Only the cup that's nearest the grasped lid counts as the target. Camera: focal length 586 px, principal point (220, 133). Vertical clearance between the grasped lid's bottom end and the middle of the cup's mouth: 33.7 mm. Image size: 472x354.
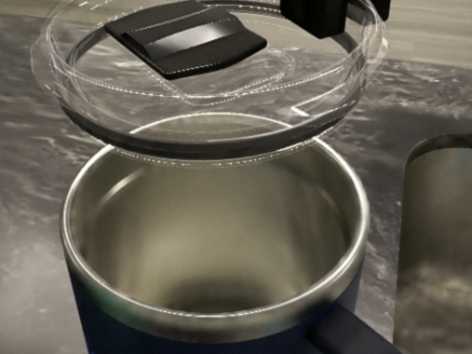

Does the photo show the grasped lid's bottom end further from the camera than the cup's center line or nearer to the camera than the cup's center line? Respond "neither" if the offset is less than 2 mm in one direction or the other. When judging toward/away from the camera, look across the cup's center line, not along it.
Further
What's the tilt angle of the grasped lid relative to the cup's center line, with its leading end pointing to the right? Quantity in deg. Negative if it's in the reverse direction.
1
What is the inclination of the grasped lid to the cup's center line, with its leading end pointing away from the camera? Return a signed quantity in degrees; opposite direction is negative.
-1
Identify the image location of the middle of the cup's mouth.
(214, 194)
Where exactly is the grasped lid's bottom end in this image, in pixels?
(211, 78)
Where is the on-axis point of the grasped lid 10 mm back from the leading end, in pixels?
(210, 44)
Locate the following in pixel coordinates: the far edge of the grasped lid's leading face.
(209, 18)
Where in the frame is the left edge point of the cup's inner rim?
(71, 198)
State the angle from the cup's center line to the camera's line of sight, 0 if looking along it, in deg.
49
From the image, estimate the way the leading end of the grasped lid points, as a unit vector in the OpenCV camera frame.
[0.04, 0.82, 0.57]
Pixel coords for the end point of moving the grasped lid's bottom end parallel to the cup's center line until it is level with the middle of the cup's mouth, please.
(214, 173)
